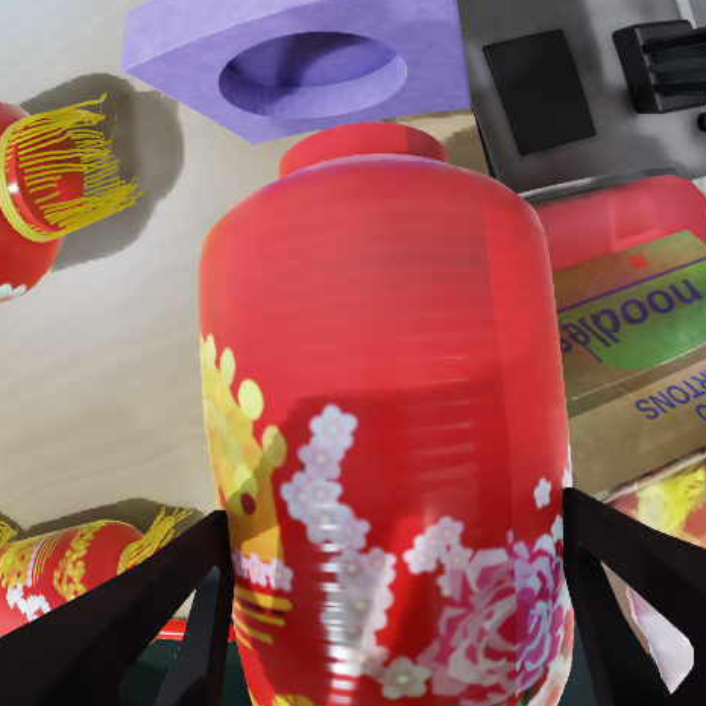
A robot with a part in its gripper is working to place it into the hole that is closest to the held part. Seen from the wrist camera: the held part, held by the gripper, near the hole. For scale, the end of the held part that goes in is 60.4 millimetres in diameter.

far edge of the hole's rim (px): (319, 117)
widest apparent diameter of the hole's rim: 189 px
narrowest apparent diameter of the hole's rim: 86 px
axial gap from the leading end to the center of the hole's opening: 29 mm
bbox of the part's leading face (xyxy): [277, 119, 446, 199]
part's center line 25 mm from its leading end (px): (369, 233)
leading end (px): (362, 165)
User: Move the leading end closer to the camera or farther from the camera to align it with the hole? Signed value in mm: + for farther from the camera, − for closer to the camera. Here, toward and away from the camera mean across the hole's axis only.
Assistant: -8
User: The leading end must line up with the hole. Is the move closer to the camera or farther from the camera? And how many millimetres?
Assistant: 8 mm closer
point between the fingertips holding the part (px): (395, 522)
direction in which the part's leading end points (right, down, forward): [-0.09, -1.00, 0.01]
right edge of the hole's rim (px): (408, 76)
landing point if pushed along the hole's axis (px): (357, 89)
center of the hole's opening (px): (313, 81)
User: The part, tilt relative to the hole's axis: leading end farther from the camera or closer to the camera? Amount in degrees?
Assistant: 10 deg farther
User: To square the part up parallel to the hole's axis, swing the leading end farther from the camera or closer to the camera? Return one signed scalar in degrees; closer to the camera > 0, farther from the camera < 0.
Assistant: +10
